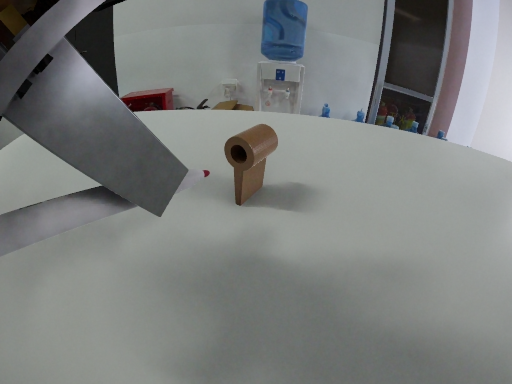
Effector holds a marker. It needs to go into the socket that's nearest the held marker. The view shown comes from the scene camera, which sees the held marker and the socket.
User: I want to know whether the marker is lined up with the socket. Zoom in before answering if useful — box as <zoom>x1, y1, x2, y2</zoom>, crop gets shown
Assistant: <zoom>180, 110, 280, 210</zoom>
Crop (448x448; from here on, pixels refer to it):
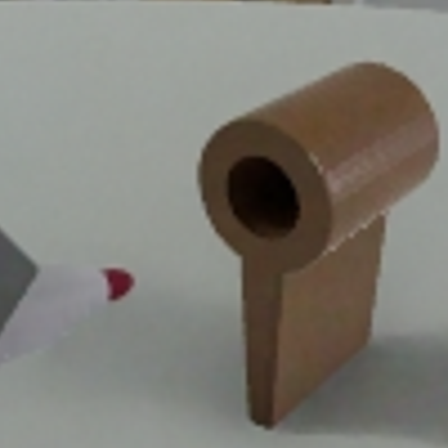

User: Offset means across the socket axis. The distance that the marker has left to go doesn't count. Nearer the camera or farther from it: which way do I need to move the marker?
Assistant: Nearer the camera.

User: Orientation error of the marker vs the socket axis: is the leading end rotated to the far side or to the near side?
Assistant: Far side

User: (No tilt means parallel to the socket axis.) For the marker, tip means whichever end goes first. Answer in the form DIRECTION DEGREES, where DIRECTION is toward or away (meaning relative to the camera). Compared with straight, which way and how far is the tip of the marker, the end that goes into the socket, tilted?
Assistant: away 11

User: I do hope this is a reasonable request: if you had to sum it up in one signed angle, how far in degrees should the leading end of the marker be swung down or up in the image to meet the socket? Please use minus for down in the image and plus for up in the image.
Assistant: +12°

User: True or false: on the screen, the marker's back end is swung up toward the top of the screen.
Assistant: True
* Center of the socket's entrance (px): (262, 198)
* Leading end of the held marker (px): (130, 279)
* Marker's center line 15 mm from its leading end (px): (49, 300)
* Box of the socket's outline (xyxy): [226, 155, 299, 239]
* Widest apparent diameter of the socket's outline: 90 px
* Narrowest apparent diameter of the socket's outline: 66 px
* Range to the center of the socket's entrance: 14.8 cm
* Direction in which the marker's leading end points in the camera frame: [0.49, -0.23, 0.84]
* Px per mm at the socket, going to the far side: 5.1
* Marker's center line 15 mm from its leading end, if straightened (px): (49, 332)
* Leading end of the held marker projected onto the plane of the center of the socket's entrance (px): (242, 210)
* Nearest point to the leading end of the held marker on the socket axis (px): (149, 267)
